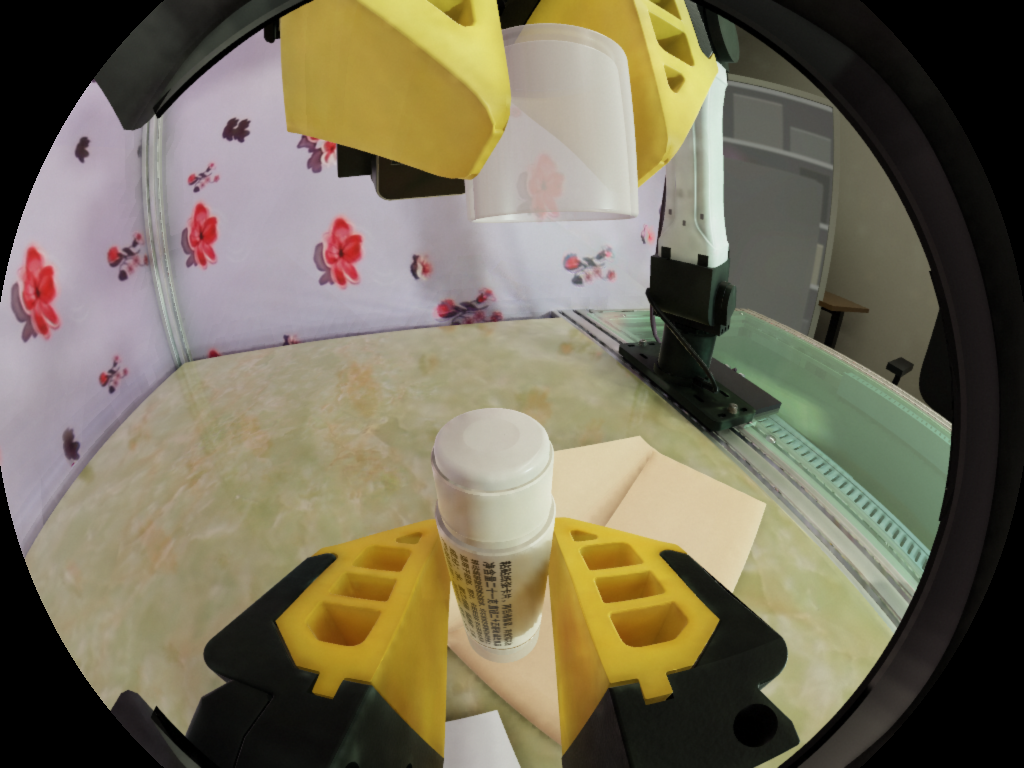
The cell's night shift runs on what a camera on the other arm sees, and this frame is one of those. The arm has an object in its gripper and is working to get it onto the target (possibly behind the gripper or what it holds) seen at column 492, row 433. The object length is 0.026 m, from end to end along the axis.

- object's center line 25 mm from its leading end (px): (543, 69)
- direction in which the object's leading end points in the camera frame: [0.06, 0.92, 0.39]
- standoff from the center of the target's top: 35.8 mm
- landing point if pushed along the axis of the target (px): (543, 421)
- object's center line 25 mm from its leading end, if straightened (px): (555, 65)
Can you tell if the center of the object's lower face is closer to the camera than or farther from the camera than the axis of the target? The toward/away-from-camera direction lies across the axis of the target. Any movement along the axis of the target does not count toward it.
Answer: farther
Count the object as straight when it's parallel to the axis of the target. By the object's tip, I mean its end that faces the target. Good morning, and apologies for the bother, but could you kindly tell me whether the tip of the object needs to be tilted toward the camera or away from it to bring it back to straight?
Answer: Away
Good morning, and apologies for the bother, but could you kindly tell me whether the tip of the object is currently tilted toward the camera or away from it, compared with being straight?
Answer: Toward
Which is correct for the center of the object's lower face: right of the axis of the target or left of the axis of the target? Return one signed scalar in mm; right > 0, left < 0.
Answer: 9.1
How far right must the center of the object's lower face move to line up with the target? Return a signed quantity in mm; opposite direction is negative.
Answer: -9.1
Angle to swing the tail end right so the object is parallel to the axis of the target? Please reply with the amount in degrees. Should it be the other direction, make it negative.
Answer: 3.9
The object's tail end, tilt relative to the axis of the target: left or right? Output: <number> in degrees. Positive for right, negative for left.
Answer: -3.9
